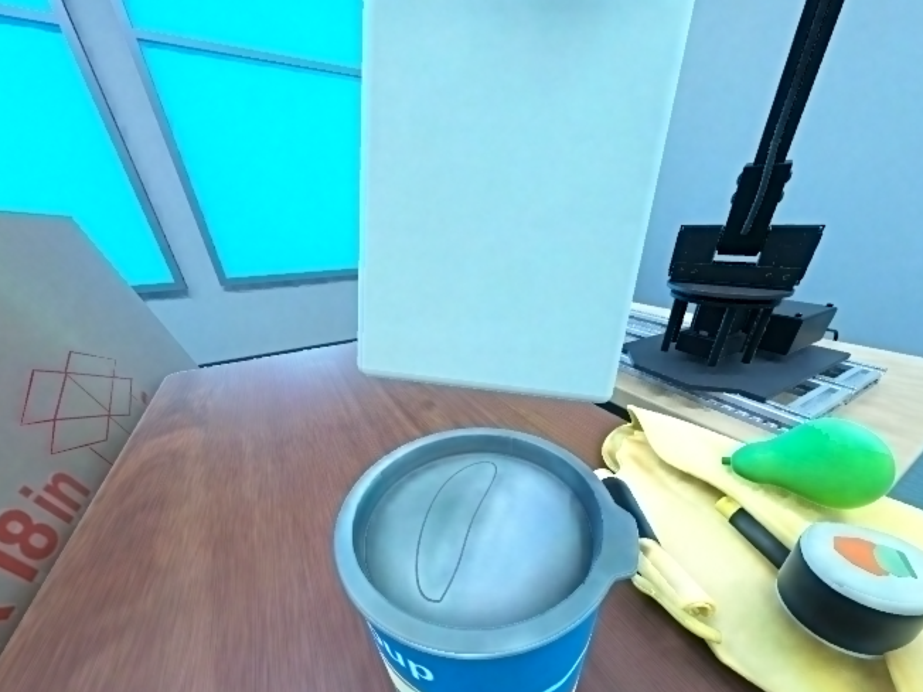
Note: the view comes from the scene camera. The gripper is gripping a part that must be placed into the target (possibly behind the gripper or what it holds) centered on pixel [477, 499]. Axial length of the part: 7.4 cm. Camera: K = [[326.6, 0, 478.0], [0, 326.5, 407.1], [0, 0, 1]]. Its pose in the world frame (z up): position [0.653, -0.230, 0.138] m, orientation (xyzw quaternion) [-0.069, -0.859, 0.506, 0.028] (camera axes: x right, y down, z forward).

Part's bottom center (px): [488, 351]
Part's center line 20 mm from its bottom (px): [502, 230]
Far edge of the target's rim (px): [477, 433]
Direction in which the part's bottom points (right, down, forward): [-0.09, 0.86, 0.49]
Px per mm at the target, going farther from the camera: 3.0
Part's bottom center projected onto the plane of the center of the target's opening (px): [489, 501]
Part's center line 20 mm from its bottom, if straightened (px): [487, 229]
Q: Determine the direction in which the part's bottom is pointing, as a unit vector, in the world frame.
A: [0.11, -0.03, -0.99]
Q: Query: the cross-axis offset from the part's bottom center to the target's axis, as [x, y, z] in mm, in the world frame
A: [2.8, -1.0, 0.0]
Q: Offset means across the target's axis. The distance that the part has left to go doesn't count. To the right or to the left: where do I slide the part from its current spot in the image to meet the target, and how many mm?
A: To the left, 3.0 mm
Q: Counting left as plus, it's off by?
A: -3.0 mm
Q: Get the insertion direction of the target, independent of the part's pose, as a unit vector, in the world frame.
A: [0.00, 0.00, -1.00]
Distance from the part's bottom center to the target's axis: 3.0 mm
